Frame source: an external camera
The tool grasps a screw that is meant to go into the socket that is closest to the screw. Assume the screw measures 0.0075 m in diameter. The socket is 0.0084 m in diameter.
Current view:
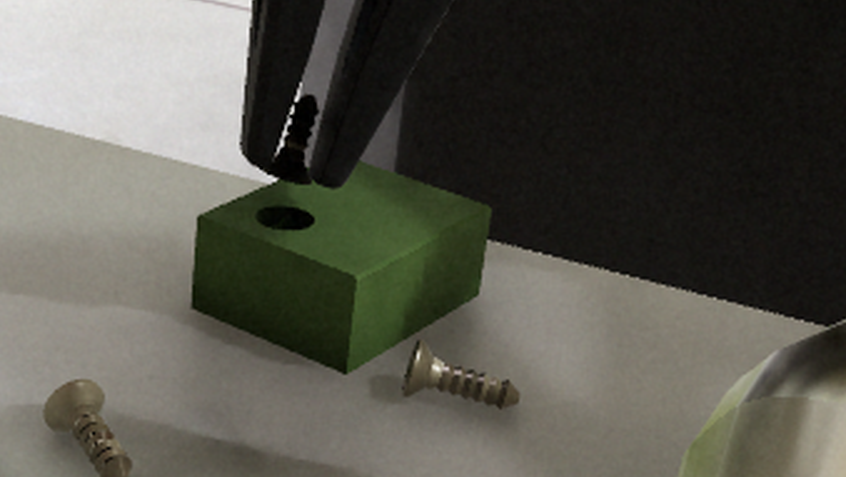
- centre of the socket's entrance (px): (285, 218)
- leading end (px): (284, 177)
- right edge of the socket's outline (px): (315, 220)
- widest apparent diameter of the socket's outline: 61 px
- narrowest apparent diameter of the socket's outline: 24 px
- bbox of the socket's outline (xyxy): [254, 205, 315, 230]
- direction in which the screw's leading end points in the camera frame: [-0.29, 0.94, 0.18]
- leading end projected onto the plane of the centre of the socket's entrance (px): (280, 217)
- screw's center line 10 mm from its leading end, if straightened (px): (290, 110)
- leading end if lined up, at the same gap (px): (288, 178)
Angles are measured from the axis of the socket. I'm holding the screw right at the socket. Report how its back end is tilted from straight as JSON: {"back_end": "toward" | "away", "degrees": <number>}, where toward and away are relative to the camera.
{"back_end": "away", "degrees": 15}
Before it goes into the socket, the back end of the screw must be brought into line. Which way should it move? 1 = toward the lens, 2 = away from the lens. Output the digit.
1
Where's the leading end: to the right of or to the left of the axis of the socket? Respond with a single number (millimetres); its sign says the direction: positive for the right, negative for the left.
-1
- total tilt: 20°
